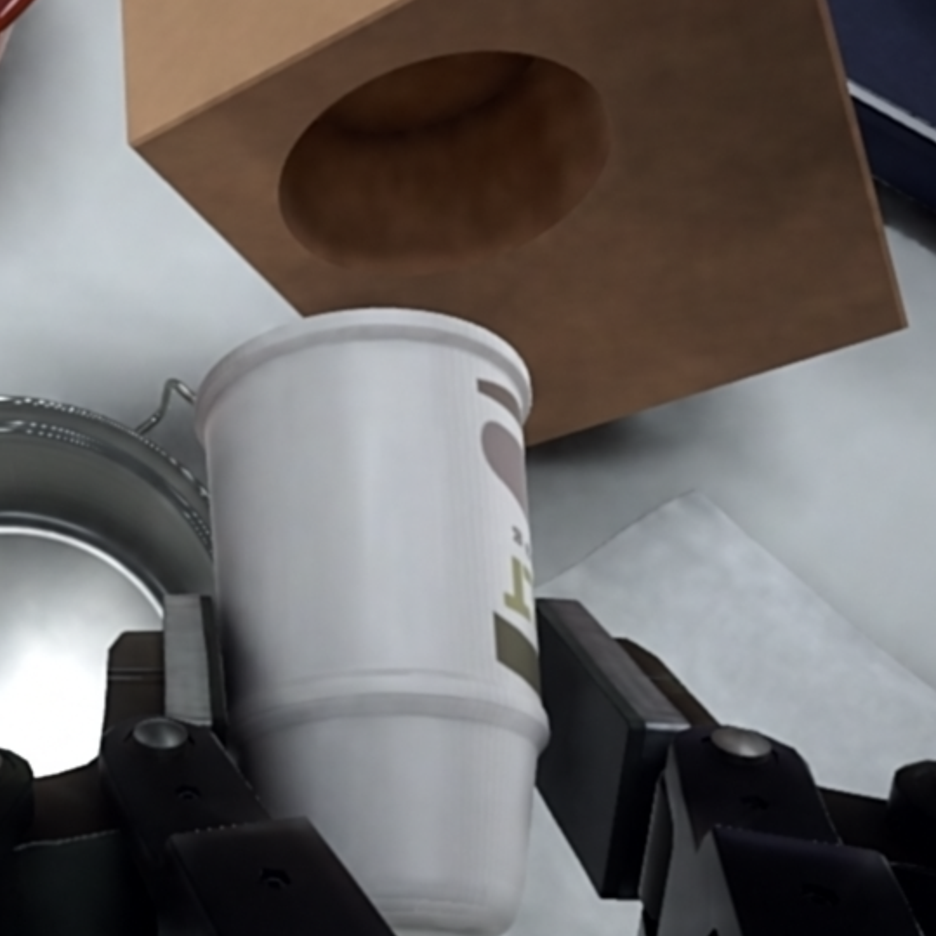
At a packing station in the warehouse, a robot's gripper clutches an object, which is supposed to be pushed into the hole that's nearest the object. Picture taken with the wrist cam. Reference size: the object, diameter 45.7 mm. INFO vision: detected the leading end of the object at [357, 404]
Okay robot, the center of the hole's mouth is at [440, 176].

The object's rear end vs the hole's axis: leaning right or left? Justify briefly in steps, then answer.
Leading end at [357, 404]
50 mm back along its center line: [381, 752]
If it were straight, that would be at [405, 753]
The difference has a component of 22.9 px left
At about 8.39 px/mm, that's 22.9 / 8.39 = 2.7 mm
Its rear end leans asin(2.7 / 50) = 3° that way, so its leading end points right
=> left

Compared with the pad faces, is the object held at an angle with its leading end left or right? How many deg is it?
right, 1 degree

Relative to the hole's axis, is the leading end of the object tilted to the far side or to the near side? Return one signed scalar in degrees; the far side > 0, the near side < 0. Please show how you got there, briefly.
Leading end at [357, 404]
50 mm back along its center line: [381, 752]
If it were straight, that would be at [405, 753]
The difference has a component of 2.7 px to the near side
At about 2.25 px/mm, that's 2.7 / 2.25 = 1.2 mm
Its rear end leans asin(1.2 / 50) = 1° that way, so its leading end points to the far side
=> 1

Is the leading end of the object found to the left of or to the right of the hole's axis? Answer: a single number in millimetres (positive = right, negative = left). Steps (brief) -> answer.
Leading end at [357, 404], hole at [440, 176]
Gap along the axis ≈ 39.7 mm
Pushed straight in, it lands at [326, 186]
Its miss has a component of 113.6 px left
Scale that way ≈ 6.74 px/mm
Offset = 113.6 / 6.74 = 16.9 mm
=> -16.9

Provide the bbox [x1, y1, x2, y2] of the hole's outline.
[278, 51, 611, 275]

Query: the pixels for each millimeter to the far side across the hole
4.3

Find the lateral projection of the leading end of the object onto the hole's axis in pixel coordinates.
[482, 395]

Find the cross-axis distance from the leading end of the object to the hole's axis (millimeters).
17.3 mm

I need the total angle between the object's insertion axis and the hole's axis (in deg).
3 degrees
